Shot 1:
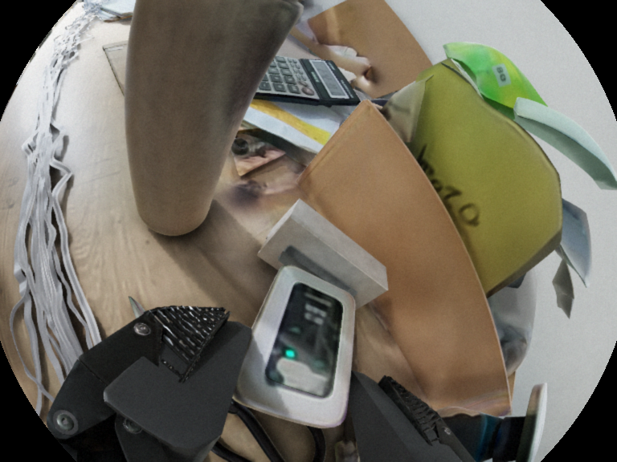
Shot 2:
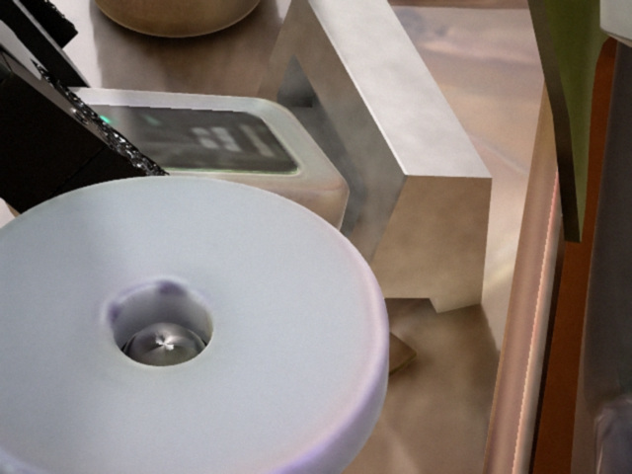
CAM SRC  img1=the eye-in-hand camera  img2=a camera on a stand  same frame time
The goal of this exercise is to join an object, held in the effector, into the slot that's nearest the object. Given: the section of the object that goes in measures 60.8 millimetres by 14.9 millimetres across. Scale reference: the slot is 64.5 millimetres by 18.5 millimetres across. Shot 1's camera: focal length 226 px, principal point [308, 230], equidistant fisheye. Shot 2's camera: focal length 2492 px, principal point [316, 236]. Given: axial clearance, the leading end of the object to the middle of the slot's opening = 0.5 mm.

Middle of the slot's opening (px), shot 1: [318, 276]
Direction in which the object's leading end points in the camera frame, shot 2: [0.90, 0.02, 0.44]
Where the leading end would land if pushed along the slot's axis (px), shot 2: [317, 166]
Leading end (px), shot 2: [316, 166]

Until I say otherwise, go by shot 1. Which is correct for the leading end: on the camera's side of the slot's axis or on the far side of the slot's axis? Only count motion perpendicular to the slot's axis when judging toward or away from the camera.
Far side

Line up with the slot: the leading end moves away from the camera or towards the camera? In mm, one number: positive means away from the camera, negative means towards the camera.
-6.4

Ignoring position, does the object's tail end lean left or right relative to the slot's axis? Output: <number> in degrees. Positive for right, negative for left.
0
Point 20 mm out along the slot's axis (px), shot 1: [314, 297]
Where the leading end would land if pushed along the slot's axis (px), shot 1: [317, 282]
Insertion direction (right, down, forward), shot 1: [0.18, -0.53, 0.83]
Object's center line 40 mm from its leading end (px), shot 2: [187, 161]

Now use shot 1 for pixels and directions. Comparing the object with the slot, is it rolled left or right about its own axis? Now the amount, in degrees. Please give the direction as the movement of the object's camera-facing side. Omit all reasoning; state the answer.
Left, 11 degrees
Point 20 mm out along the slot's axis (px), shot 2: [256, 142]
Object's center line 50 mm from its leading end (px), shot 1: [303, 341]

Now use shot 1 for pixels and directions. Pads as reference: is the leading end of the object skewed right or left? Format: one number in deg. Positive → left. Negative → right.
1
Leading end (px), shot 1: [317, 283]

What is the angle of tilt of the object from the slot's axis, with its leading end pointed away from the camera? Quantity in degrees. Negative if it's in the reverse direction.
0

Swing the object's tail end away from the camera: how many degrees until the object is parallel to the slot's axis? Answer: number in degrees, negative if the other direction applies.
0
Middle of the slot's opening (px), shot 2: [319, 144]
